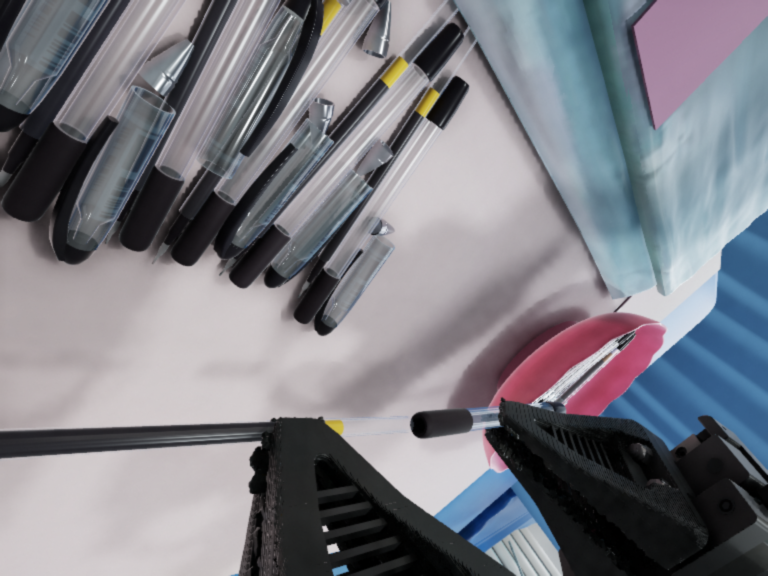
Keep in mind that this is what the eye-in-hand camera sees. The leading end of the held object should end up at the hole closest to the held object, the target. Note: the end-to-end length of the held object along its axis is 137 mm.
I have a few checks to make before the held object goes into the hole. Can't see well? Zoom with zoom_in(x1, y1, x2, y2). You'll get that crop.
zoom_in(350, 350, 470, 470)
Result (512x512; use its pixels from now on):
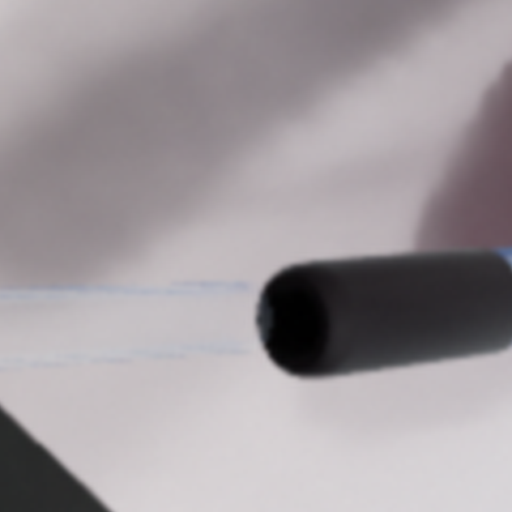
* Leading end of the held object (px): [247, 316]
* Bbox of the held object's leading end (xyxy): [223, 281, 272, 351]
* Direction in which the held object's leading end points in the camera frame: [0.73, 0.18, 0.66]
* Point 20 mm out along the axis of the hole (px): [116, 333]
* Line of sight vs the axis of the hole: 42°
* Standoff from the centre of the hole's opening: 2.4 mm
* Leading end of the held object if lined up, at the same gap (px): [273, 323]
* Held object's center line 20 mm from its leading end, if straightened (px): [68, 327]

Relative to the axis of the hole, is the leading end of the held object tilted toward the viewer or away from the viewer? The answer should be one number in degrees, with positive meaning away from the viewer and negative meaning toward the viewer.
0

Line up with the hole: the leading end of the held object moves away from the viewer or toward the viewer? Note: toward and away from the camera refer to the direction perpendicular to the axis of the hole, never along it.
Toward

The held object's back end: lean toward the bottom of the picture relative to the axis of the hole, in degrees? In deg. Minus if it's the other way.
0
